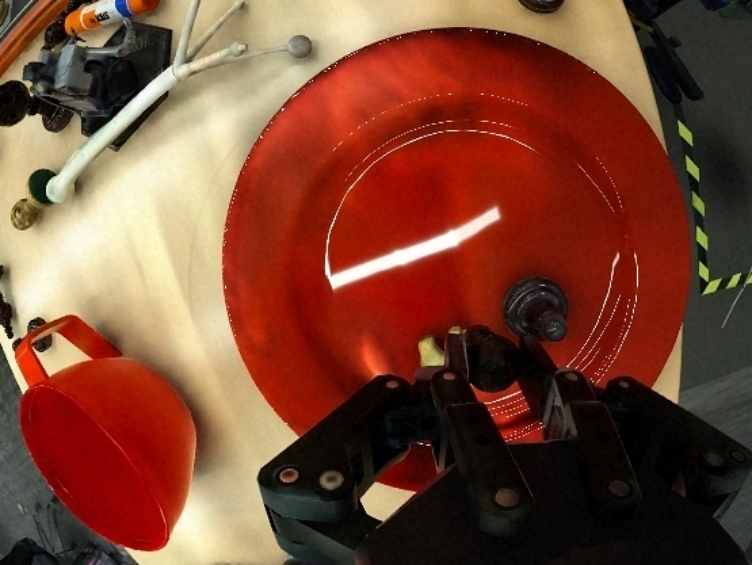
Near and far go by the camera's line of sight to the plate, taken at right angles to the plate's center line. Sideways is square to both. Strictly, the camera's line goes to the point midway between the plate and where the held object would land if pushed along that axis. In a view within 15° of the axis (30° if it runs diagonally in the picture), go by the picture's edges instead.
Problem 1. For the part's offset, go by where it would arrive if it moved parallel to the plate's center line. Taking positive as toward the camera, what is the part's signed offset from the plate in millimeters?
-28 mm
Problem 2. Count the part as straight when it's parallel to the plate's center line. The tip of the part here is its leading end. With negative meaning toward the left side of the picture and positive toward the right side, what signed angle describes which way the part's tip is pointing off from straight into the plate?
-3°
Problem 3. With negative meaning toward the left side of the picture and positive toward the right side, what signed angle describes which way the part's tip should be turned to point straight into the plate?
+3°
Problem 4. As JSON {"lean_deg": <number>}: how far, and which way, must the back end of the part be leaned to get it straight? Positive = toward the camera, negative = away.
{"lean_deg": -2}
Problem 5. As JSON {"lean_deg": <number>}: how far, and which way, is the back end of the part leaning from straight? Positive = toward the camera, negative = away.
{"lean_deg": 2}
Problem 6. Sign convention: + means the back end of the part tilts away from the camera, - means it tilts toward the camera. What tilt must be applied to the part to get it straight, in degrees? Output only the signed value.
+2
